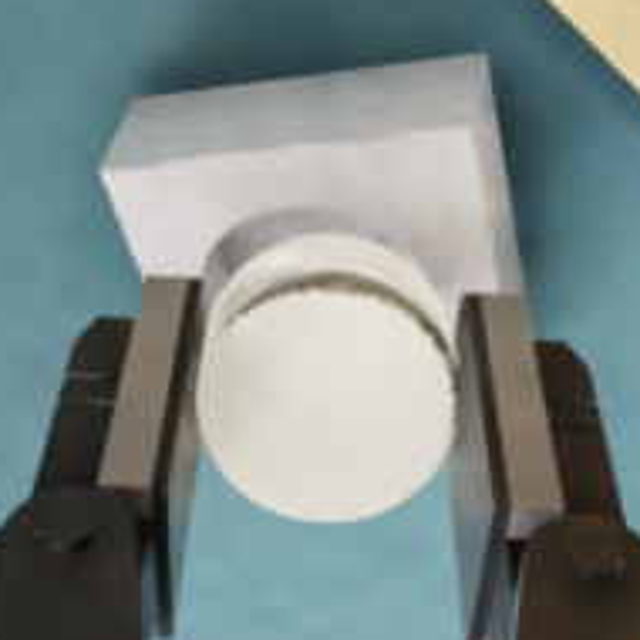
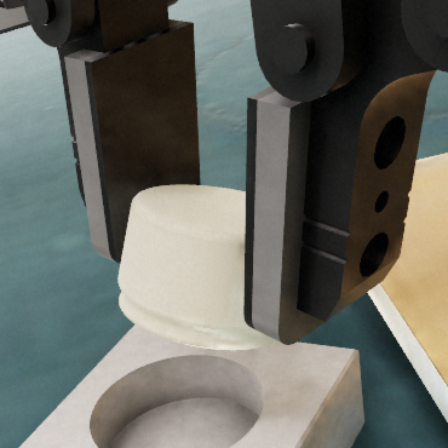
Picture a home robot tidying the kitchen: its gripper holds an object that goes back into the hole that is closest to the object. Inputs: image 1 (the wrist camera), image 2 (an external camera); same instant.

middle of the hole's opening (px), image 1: (317, 304)
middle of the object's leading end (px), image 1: (327, 347)
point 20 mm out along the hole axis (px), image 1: (290, 402)
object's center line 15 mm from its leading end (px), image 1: (328, 396)
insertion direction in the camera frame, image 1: [0.18, -0.69, 0.71]
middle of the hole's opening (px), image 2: (174, 406)
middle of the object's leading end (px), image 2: (202, 312)
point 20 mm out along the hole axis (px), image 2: (151, 318)
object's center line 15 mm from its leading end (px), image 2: (218, 230)
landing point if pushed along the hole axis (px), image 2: (219, 390)
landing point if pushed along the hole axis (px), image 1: (348, 262)

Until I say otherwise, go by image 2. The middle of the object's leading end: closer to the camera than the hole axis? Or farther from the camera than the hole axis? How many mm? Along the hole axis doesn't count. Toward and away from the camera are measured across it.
farther, 1.8 mm

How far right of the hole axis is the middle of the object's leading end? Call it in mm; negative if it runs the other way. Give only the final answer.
8.9

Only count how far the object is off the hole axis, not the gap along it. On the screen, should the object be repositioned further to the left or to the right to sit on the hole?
It should be repositioned further to the left.

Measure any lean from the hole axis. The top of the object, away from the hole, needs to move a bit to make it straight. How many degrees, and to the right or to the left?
21° to the left

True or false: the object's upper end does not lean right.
false

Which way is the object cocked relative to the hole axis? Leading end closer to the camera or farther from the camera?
closer

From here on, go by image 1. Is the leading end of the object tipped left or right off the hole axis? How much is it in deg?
left, 5 degrees

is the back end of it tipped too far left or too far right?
right

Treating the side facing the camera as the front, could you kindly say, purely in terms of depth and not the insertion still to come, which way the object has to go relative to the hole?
Toward the back
